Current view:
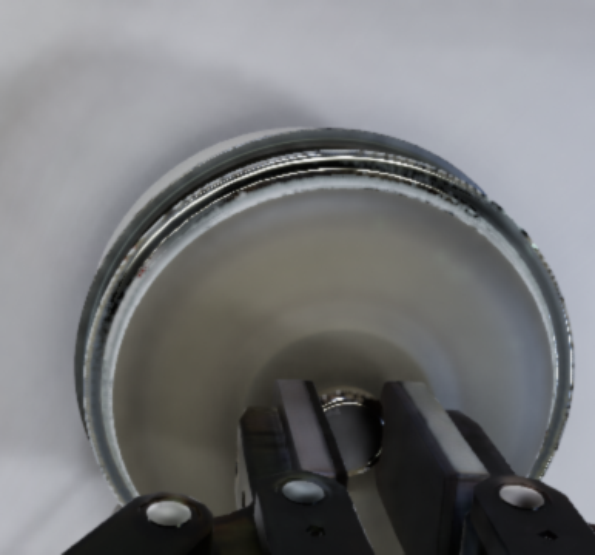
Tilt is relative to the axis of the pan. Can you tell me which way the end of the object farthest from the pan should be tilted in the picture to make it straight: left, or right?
Right

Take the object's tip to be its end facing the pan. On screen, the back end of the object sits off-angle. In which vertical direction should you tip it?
Down

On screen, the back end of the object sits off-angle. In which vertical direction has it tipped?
Up
